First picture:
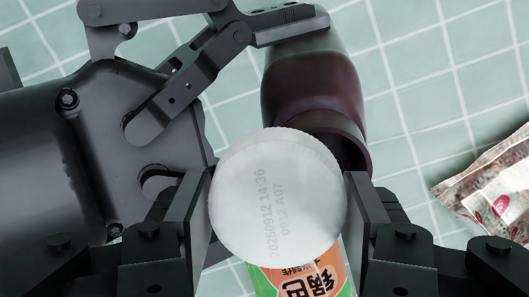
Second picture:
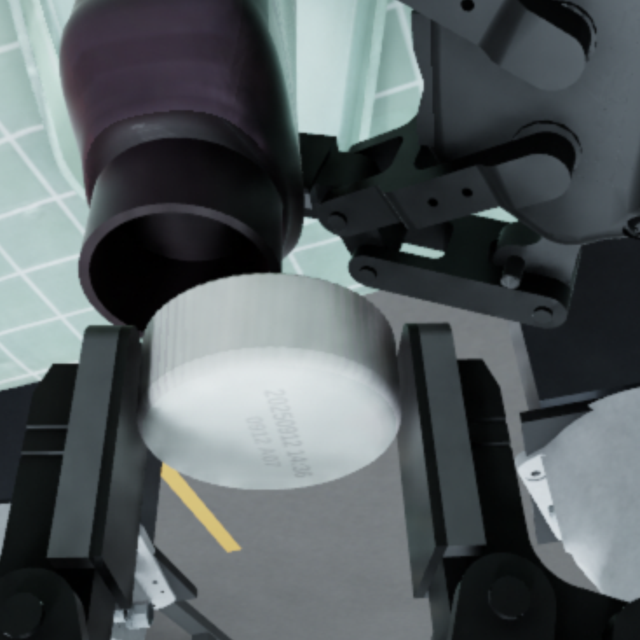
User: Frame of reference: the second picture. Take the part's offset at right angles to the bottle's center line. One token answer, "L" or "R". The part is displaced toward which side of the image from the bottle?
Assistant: R

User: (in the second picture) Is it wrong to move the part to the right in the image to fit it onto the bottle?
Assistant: Yes

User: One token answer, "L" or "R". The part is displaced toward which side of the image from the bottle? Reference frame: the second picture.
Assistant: R

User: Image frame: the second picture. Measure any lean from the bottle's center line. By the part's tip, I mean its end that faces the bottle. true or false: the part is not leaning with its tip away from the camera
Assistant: true
